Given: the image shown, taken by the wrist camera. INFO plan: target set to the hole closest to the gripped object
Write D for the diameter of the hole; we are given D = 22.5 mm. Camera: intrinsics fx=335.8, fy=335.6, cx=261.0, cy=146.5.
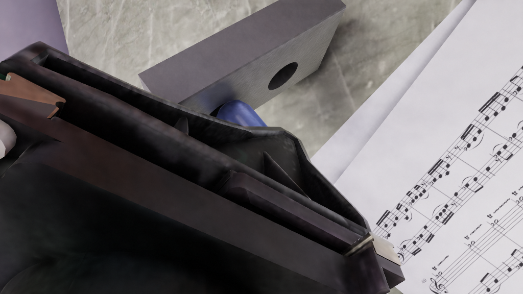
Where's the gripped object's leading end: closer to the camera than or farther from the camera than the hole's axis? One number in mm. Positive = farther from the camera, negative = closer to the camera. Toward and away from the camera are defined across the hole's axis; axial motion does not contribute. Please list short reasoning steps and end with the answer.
Leading end at (226,107), hole at (220,115)
Gap along the axis ≈ 0.6 mm
Pushed straight in, it lands at (225,107)
Its miss has a component of 3.2 px closer to the camera
Scale that way ≈ 0.69 px/mm
Offset = 3.2 / 0.69 = 4.6 mm
Final answer: -4.6
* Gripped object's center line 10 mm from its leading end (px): (237,121)
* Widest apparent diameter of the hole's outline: 41 px
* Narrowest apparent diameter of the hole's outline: 15 px
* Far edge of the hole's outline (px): (225,120)
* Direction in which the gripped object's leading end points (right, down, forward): [-0.62, -0.74, 0.28]
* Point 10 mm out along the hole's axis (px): (231,128)
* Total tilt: 3 degrees
